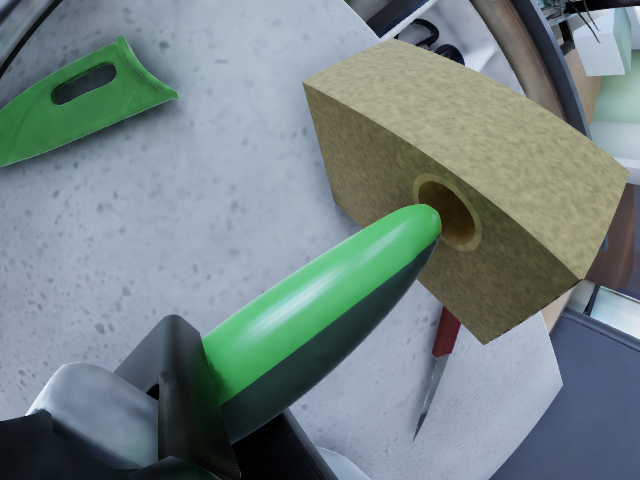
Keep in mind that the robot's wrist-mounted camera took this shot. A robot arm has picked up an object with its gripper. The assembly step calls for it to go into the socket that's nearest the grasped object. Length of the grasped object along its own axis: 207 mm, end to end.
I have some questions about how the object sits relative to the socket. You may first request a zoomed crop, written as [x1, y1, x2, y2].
[230, 90, 530, 390]
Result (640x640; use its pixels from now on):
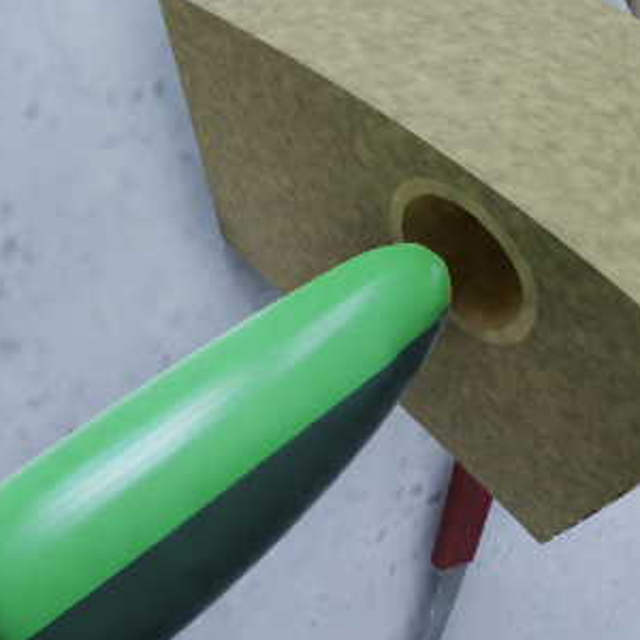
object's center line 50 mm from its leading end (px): [25, 613]
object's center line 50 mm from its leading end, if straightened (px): [12, 603]

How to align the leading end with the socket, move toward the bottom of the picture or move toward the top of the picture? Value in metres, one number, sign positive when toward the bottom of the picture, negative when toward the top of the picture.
0.0019
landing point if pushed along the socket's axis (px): [447, 250]

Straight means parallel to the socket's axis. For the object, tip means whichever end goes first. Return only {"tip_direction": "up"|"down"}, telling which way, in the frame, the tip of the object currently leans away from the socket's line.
{"tip_direction": "up"}

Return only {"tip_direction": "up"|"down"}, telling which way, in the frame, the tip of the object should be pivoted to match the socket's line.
{"tip_direction": "down"}
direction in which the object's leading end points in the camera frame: [0.76, -0.63, 0.15]

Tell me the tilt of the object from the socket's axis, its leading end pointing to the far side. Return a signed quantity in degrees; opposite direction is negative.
-1

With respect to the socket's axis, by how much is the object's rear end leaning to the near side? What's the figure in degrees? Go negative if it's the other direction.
-1
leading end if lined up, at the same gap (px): [447, 275]
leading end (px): [435, 260]
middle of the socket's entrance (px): [459, 265]
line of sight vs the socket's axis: 59°
